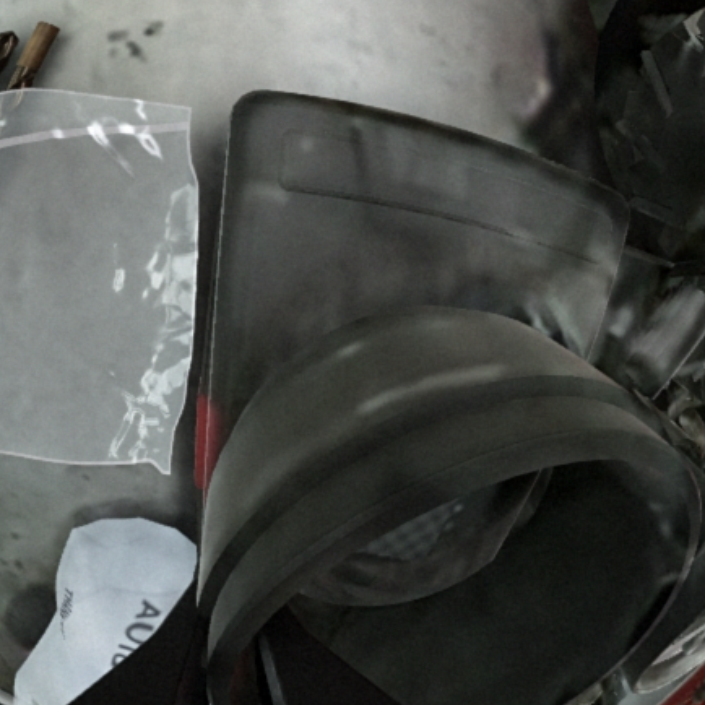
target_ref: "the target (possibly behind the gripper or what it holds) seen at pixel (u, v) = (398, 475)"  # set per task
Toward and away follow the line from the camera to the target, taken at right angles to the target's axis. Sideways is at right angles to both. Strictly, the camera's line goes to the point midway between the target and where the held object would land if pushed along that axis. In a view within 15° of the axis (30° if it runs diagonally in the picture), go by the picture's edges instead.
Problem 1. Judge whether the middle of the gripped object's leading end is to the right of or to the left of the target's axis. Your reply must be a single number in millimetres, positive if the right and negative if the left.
0.7

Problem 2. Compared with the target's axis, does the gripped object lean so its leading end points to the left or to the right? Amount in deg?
1.1° left

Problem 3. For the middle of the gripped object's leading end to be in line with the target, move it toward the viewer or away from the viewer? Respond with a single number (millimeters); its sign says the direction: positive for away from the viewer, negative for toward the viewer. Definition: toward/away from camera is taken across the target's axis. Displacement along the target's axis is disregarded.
0.8

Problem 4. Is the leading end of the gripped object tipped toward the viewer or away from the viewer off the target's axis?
away

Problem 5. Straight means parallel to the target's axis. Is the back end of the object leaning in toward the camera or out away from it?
toward
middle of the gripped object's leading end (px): (409, 493)
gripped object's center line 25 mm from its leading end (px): (435, 549)
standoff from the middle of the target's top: 10.4 mm
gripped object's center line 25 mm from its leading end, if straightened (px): (434, 553)
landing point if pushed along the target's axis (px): (400, 473)
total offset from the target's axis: 1.1 mm
